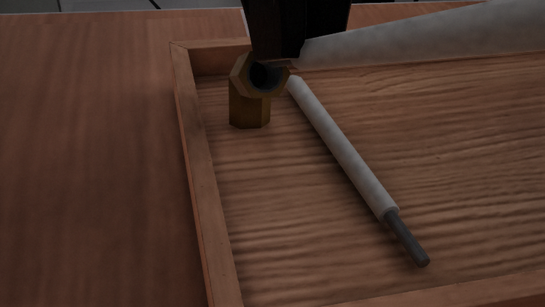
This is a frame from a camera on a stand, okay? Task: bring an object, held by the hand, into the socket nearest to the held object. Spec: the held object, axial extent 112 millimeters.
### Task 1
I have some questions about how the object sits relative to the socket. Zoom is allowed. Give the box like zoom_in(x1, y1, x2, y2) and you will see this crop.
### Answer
zoom_in(210, 0, 330, 120)
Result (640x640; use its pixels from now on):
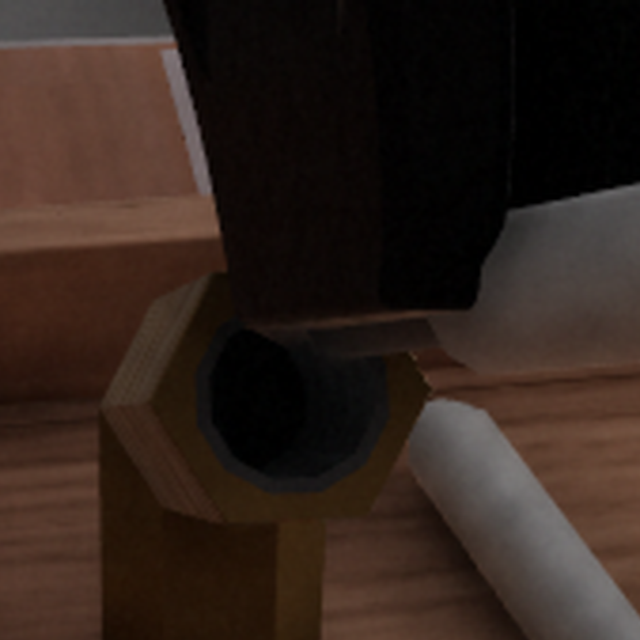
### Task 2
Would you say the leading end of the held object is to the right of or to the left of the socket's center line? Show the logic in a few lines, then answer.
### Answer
Leading end at [340, 318], socket at [292, 395]
Gap along the axis ≈ 2.8 mm
Pushed straight in, it lands at [333, 320]
Its miss has a component of 40.9 px to the right
Scale that way ≈ 16.44 px/mm
Offset = 40.9 / 16.44 = 2.5 mm
=> Right
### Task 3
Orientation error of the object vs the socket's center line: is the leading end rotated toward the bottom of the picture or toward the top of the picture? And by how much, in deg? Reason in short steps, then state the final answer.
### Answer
Leading end at [340, 318]
30 mm back along its center line: [561, 286]
If it were straight, that would be at [435, 294]
The difference has a component of 9.6 px toward the top of the picture
At about 20.68 px/mm, that's 9.6 / 20.68 = 0.5 mm
Its rear end leans asin(0.5 / 30) = 1° that way, so its leading end points toward the bottom of the picture
=> Down, 1°
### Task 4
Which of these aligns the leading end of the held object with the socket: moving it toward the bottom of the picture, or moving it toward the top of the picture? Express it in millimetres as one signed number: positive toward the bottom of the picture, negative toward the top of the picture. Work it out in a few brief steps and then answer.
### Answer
Leading end at [340, 318], socket at [292, 395]
Gap along the axis ≈ 2.8 mm
Pushed straight in, it lands at [333, 320]
Its miss has a component of 75.6 px toward the top of the picture
Scale that way ≈ 16.83 px/mm
Offset = 75.6 / 16.83 = 4.5 mm
=> 4.5
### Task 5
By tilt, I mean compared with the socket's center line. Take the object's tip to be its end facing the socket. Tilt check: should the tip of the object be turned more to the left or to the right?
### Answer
right
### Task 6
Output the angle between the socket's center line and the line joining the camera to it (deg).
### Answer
8°
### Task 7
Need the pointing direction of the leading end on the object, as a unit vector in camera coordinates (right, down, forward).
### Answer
[-0.36, -0.11, 0.93]
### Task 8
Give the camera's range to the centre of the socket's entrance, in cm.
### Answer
17.3 cm
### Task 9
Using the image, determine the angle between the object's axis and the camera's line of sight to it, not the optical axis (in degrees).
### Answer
22°
